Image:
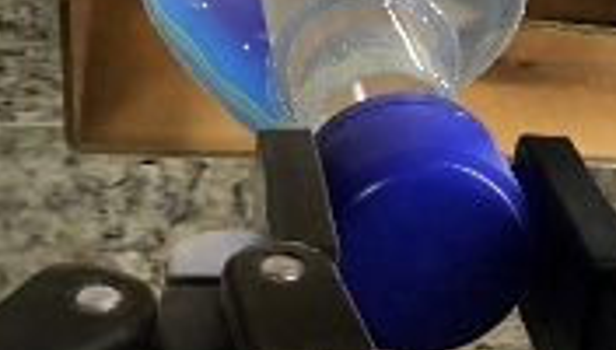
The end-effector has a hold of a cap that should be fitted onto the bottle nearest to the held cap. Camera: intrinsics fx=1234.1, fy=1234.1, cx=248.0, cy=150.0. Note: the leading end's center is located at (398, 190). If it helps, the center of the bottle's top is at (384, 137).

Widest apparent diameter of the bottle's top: 167 px
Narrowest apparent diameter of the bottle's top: 137 px
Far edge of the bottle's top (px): (404, 201)
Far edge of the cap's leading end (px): (426, 278)
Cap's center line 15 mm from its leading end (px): (415, 240)
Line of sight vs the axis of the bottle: 34°
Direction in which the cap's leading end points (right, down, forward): [-0.04, -0.40, 0.91]
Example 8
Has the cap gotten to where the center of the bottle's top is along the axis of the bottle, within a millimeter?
No
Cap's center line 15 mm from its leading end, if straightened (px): (418, 255)
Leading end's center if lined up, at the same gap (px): (401, 190)
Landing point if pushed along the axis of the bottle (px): (381, 137)
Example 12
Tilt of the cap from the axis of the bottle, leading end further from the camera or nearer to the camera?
Further
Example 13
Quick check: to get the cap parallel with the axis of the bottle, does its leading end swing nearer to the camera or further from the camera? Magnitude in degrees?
9° nearer
